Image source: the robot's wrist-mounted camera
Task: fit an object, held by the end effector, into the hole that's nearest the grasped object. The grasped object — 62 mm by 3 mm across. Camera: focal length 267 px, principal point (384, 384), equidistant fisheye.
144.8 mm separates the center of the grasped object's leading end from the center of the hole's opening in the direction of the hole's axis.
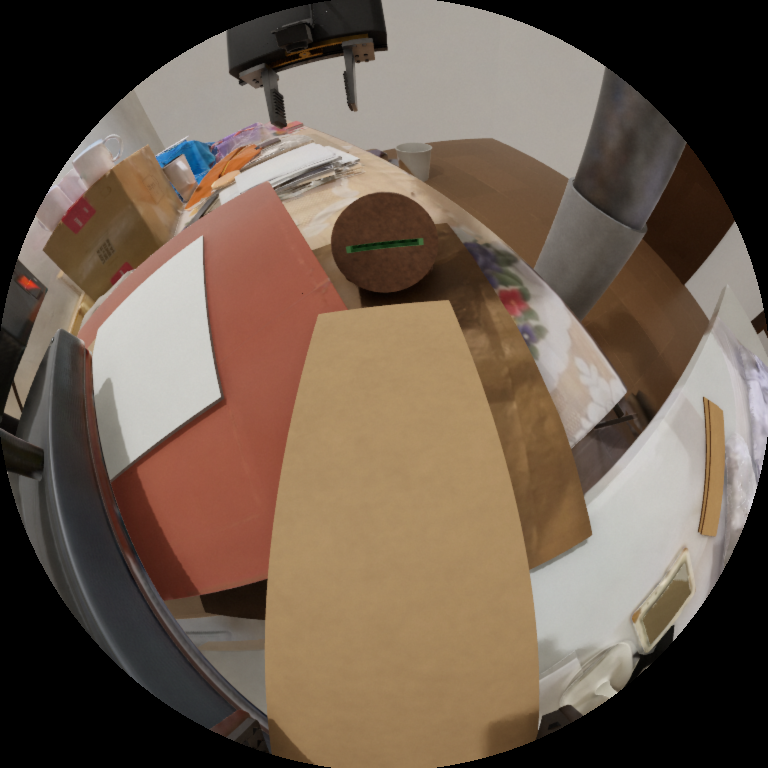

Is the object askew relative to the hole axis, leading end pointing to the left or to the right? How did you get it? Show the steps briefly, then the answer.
Leading end at (383, 308)
50 mm back along its center line: (386, 389)
If it were straight, that would be at (382, 381)
The difference has a component of 4.9 px to the right
At about 3.11 px/mm, that's 4.9 / 3.11 = 1.6 mm
Its back end leans asin(1.6 / 50) = 2° that way, so its leading end points to the left
=> Left

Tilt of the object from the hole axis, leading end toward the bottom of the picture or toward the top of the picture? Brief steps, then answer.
Leading end at (383, 308)
50 mm back along its center line: (386, 389)
If it were straight, that would be at (382, 381)
The difference has a component of 8.7 px toward the bottom of the picture
At about 2.24 px/mm, that's 8.7 / 2.24 = 3.9 mm
Its back end leans asin(3.9 / 50) = 4° that way, so its leading end points toward the top of the picture
=> Up

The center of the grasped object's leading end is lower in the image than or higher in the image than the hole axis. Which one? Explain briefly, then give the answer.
Leading end at (383, 308), hole at (384, 244)
Gap along the axis ≈ 144.8 mm
Pushed straight in, it lands at (384, 240)
Its miss has a component of 4.7 px toward the top of the picture
Scale that way ≈ 0.99 px/mm
Offset = 4.7 / 0.99 = 4.7 mm
=> Higher

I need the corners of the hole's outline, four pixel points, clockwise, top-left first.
(350, 246), (418, 238), (419, 244), (351, 252)

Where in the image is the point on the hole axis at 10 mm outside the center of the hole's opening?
(384, 247)

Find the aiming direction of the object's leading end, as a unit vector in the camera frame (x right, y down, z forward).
[-0.03, -0.74, 0.67]
